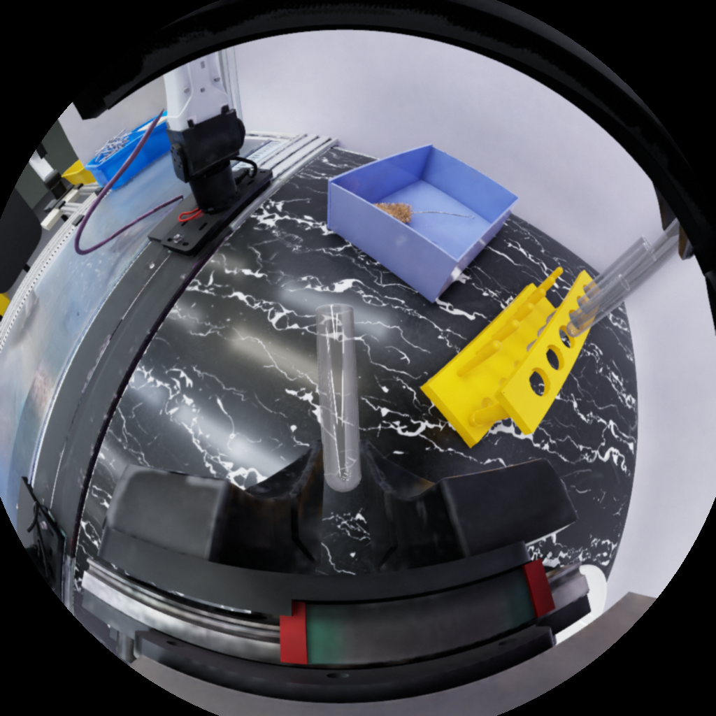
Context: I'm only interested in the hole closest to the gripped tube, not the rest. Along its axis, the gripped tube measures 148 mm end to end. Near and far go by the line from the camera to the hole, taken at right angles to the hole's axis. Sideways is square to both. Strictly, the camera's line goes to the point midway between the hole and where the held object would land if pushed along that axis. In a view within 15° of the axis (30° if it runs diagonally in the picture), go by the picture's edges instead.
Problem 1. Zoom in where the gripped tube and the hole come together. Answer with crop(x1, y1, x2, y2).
crop(540, 280, 640, 380)
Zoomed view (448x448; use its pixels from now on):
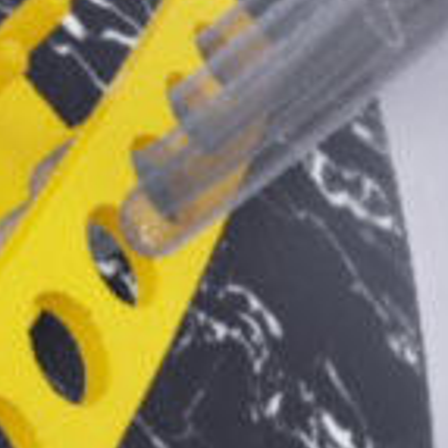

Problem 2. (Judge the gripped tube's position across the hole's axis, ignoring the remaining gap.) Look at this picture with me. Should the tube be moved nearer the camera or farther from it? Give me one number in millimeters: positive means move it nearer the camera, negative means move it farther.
+3 mm

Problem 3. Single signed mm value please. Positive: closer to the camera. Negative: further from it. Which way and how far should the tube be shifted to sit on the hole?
3

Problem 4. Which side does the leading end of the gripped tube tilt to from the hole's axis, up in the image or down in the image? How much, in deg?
Down, 2.4°

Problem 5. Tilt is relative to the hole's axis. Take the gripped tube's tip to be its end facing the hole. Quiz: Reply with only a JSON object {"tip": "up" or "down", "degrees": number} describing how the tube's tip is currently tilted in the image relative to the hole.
{"tip": "down", "degrees": 2.4}

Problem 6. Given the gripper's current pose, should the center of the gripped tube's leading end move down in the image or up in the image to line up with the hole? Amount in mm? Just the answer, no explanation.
Down, 2 mm

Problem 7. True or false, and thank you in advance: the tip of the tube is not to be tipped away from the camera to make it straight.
True

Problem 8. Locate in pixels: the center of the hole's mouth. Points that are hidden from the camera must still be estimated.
(123, 255)

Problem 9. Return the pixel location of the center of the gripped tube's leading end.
(130, 237)

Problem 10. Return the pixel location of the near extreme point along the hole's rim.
(98, 272)

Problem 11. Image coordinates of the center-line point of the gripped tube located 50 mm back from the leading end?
(297, 103)

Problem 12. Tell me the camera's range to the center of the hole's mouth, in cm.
25.6 cm

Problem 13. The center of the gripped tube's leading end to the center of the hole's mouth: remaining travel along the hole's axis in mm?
2 mm

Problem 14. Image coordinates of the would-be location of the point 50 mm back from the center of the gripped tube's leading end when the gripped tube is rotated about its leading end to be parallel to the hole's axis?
(307, 111)

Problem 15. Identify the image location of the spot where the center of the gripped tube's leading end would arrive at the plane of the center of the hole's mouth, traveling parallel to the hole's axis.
(124, 241)
